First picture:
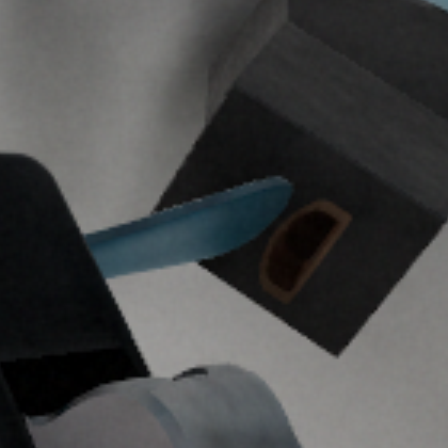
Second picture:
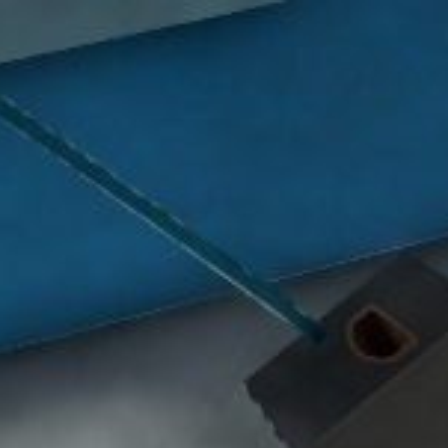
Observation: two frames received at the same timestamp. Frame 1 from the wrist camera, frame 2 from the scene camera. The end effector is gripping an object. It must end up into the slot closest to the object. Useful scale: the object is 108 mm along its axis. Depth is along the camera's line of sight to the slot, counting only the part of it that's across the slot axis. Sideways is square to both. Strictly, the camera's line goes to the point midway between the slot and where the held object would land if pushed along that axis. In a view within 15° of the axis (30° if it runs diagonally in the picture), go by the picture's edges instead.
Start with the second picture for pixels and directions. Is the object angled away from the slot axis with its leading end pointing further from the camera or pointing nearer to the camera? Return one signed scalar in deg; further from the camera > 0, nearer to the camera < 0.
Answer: -8
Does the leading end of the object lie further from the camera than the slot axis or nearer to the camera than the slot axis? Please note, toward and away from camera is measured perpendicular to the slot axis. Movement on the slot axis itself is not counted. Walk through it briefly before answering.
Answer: The second picture: leading end at (322, 337), slot at (374, 336)
The first picture: leading end at (278, 203), slot at (297, 247)
Let g be the gap along the axis, d the offset away from the second picture's camera, and s the offset to the right in the second picture
s ≈ -6.7 mm
In the second picture it looks 4.9 mm out along the axis: 0.87 g + 0.49 d + 0.01 s = 4.9
In the first picture it looks -4.3 mm out along the axis: 0.51 g - 0.85 d + 0.15 s = -4.3
Solving: g = 2.6 mm, d = 5.5 mm
Answer: Further
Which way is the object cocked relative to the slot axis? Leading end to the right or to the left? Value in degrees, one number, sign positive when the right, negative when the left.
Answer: 19
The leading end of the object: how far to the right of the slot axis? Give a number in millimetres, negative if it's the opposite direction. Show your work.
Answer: Leading end at (322, 337), slot at (374, 336)
Gap along the axis ≈ 2.6 mm
Pushed straight in, it lands at (331, 348)
Its miss has a component of 42.0 px to the left
Scale that way ≈ 6.29 px/mm
Offset = 42.0 / 6.29 = 6.7 mm
Answer: -6.7
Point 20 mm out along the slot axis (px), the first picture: (260, 309)
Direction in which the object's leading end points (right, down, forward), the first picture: [0.61, -0.08, 0.79]
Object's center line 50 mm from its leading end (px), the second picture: (45, 155)
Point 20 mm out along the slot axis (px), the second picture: (305, 239)
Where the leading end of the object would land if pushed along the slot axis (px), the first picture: (282, 196)
